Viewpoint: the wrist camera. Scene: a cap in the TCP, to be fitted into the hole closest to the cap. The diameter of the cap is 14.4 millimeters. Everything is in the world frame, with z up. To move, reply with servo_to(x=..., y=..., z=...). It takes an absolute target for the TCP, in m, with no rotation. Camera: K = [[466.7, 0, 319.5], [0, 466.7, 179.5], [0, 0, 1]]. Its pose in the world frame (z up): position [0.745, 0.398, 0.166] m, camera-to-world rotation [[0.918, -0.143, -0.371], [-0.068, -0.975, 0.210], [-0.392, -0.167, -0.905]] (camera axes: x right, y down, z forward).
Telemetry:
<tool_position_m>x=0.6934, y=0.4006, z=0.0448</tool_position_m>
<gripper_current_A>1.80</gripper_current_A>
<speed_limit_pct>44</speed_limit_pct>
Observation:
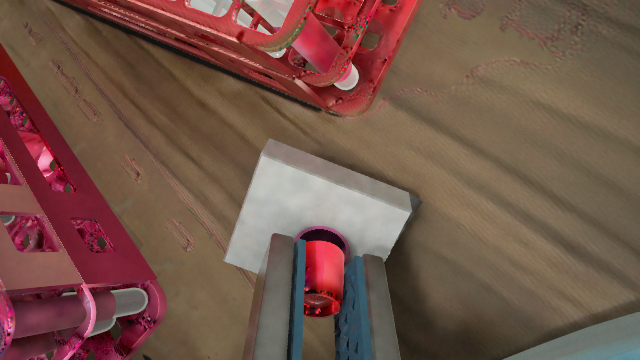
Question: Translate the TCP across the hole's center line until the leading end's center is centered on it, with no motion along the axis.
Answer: servo_to(x=0.6907, y=0.3948, z=0.0412)
